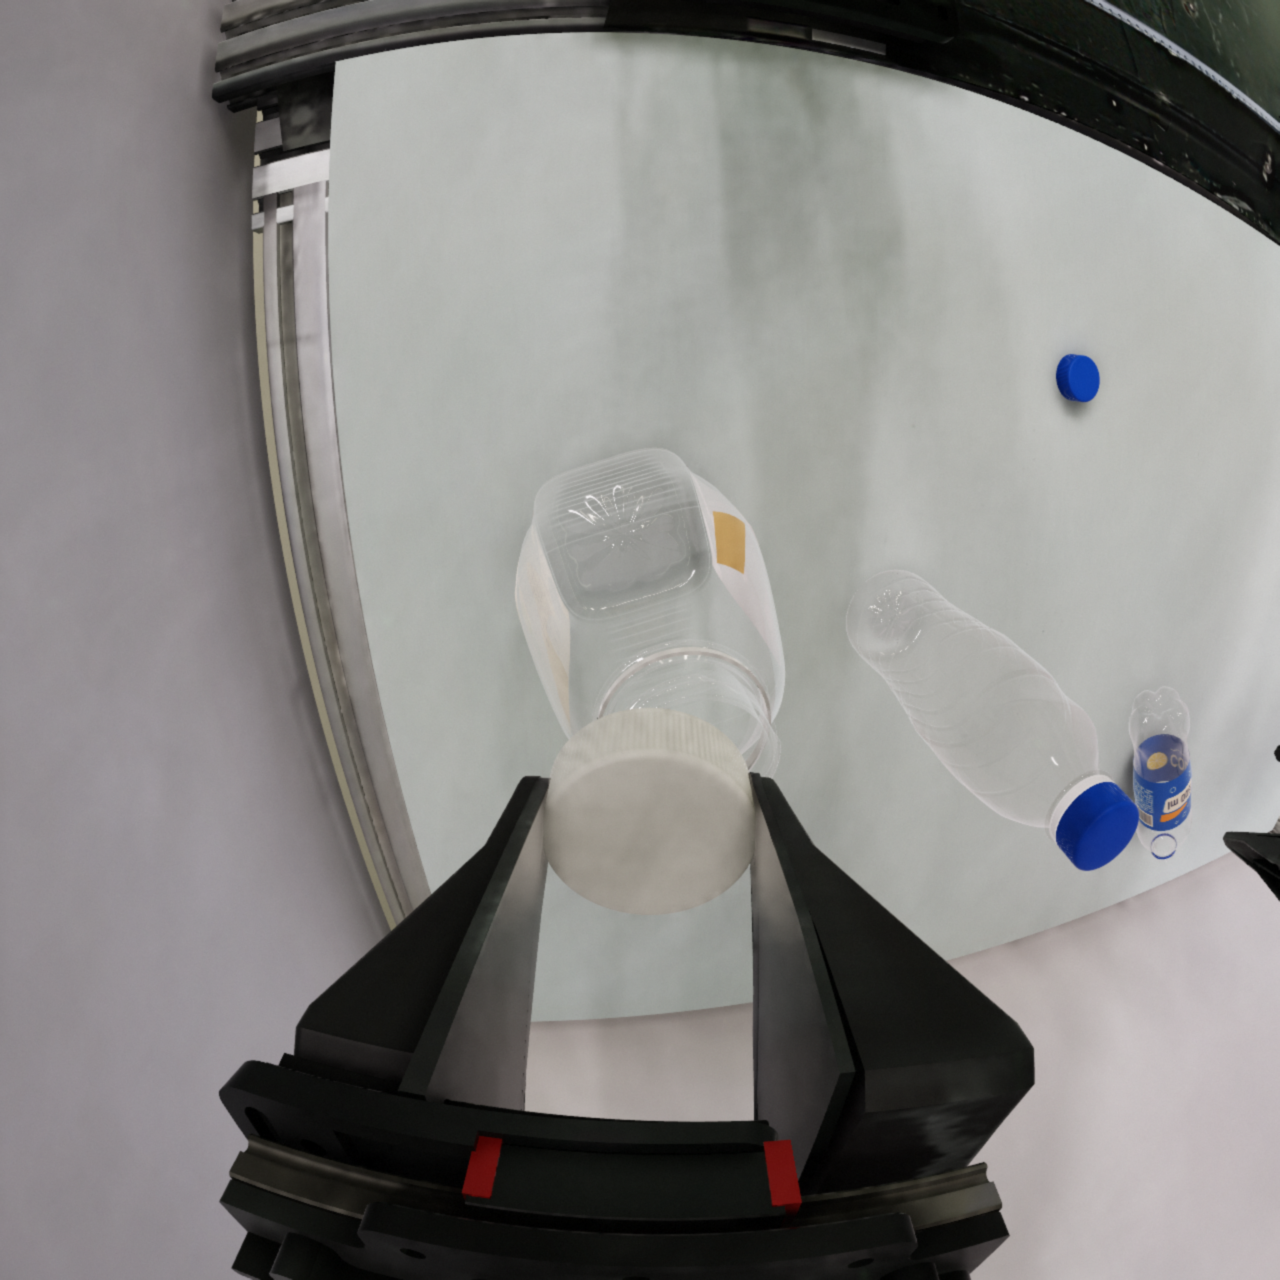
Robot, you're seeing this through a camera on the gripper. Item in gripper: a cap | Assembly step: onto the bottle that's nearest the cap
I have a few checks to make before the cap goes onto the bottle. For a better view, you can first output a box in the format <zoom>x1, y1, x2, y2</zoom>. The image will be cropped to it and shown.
<zoom>400, 600, 910, 1110</zoom>
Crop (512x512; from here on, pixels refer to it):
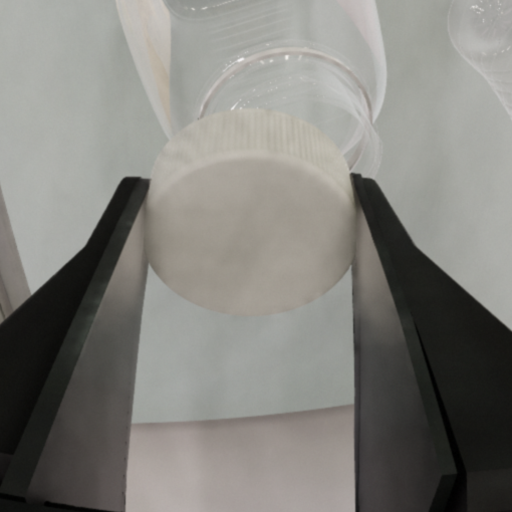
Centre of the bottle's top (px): [298, 169]
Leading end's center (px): [250, 196]
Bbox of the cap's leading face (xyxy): [149, 107, 351, 269]
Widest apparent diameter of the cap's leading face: 203 px
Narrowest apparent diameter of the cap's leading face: 162 px
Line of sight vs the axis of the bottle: 37 degrees
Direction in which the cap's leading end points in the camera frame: [0.02, -0.38, 0.92]
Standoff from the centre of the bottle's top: 5.7 mm
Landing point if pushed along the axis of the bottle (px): [247, 180]
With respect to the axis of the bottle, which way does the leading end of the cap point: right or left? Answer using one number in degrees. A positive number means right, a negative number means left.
7
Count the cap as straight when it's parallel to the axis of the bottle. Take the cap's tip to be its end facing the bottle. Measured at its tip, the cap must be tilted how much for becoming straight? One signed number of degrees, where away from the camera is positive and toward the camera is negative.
-3°
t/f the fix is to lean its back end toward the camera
false
